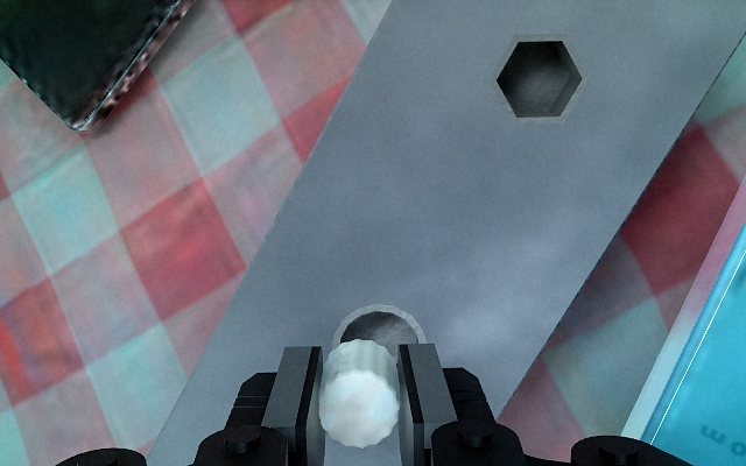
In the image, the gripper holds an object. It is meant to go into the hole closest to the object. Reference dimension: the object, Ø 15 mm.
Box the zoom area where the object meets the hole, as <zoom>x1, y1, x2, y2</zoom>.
<zoom>260, 250, 470, 460</zoom>
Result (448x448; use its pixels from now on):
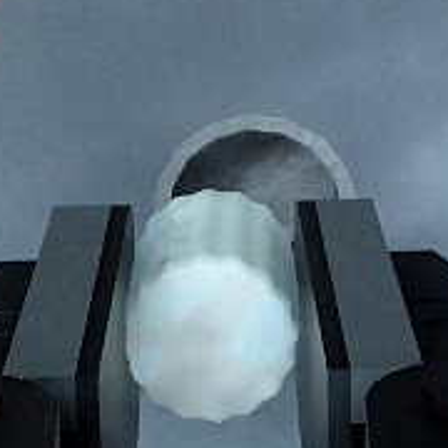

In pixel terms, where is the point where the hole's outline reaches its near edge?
(258, 129)

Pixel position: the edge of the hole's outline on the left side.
(168, 207)

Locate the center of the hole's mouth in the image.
(255, 211)

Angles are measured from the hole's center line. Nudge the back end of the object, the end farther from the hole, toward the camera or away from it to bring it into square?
Away from it

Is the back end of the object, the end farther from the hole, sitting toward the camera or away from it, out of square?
Toward the camera

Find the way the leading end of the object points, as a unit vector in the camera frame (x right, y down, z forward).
[0.00, -0.16, 0.99]

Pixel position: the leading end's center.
(214, 265)

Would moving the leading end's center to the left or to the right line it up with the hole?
Right

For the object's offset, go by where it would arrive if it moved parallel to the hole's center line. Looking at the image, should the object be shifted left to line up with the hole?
No

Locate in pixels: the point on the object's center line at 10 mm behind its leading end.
(212, 304)

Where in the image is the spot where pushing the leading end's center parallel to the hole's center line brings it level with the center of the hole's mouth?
(218, 208)

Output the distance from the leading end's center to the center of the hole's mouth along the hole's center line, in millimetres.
14.3

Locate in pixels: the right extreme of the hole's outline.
(341, 215)

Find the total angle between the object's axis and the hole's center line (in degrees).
4
